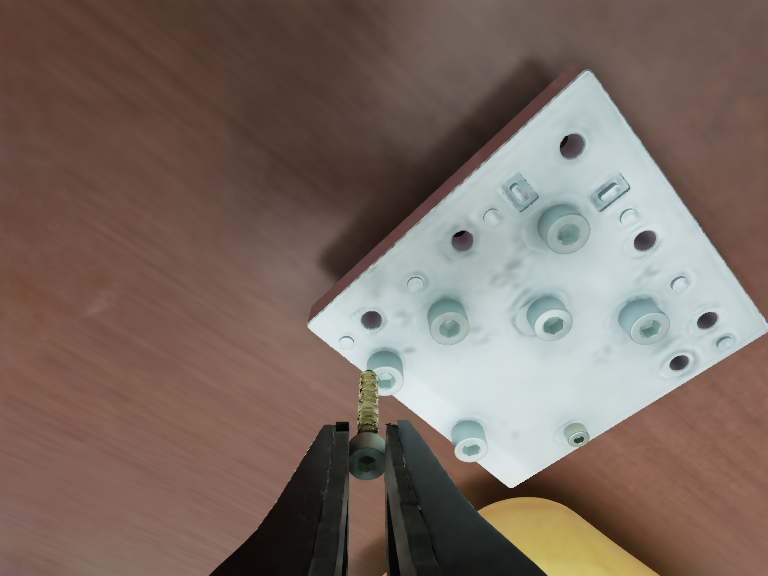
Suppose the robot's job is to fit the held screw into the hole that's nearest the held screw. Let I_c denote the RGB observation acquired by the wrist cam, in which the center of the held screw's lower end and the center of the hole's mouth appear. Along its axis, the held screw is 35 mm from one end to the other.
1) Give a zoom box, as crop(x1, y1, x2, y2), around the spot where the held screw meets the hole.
crop(260, 280, 480, 500)
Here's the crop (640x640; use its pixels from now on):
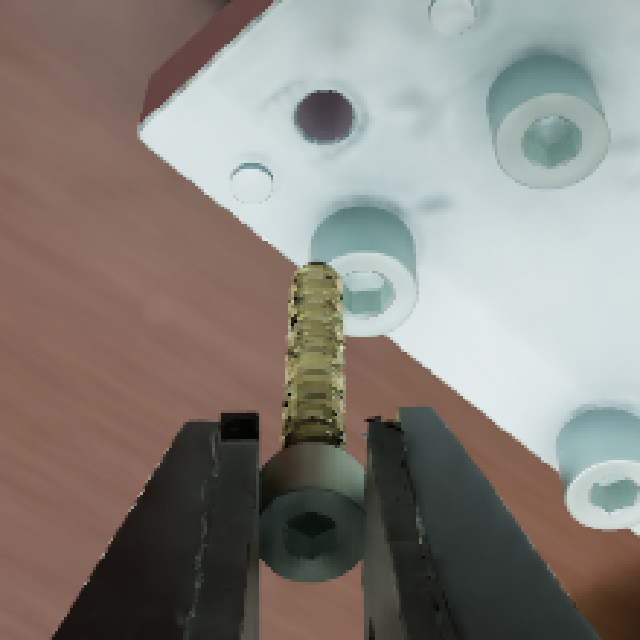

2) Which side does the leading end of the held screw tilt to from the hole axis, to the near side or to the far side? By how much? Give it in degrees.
Far side, 9°

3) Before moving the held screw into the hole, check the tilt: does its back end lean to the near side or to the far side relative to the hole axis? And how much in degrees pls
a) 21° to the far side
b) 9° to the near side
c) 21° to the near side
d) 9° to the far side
b
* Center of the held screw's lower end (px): (317, 279)
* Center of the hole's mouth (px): (324, 117)
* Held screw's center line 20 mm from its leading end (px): (314, 406)
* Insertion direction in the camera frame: [-0.01, -0.46, 0.89]
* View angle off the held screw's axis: 30°
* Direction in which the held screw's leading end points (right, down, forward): [-0.02, -0.32, 0.95]
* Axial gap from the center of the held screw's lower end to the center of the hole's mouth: 29 mm
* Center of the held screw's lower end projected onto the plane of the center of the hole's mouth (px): (321, 115)
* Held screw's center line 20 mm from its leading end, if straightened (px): (313, 437)
